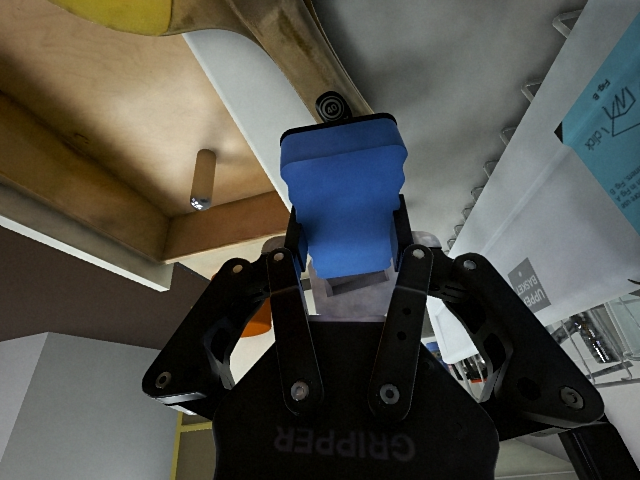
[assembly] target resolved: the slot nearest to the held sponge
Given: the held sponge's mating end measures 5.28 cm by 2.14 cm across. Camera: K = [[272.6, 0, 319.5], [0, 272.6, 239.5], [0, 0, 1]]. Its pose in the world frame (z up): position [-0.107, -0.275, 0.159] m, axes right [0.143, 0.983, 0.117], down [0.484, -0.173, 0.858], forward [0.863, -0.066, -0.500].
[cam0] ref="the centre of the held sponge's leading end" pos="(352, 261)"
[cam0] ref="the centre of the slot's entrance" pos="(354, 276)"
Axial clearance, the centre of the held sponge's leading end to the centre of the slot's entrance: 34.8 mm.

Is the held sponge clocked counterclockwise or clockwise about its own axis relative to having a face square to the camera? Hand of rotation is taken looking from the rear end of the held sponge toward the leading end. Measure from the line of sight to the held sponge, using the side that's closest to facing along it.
counterclockwise
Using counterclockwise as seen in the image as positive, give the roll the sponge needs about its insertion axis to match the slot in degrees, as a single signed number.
5
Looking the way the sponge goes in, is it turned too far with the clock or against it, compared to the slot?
With it
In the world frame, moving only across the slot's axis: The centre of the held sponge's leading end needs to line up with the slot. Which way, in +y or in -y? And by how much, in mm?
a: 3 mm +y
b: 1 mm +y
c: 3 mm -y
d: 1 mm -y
c
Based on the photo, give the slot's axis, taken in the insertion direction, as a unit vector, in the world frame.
[0.99, 0.12, 0.00]
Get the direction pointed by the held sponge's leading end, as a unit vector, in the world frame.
[1.00, -0.01, 0.08]
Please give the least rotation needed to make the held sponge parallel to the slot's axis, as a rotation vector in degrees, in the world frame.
[-1, 4, 7]
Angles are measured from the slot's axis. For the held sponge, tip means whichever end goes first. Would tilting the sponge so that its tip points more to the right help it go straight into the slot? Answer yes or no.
yes
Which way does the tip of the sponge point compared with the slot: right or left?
Left
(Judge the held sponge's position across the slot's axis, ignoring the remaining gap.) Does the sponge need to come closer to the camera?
No.
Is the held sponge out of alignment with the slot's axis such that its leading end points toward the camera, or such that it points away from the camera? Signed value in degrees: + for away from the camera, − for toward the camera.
-3
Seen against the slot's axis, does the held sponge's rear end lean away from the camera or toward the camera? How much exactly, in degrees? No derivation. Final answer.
3 degrees away
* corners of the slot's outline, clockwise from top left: (322, 273), (381, 256), (390, 280), (327, 297)
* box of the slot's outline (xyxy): [322, 256, 390, 297]
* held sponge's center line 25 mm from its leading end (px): (350, 243)
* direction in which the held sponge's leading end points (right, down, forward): [0.15, 0.55, 0.82]
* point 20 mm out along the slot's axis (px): (350, 267)
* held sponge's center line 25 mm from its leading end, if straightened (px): (346, 246)
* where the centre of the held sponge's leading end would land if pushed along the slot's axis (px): (358, 278)
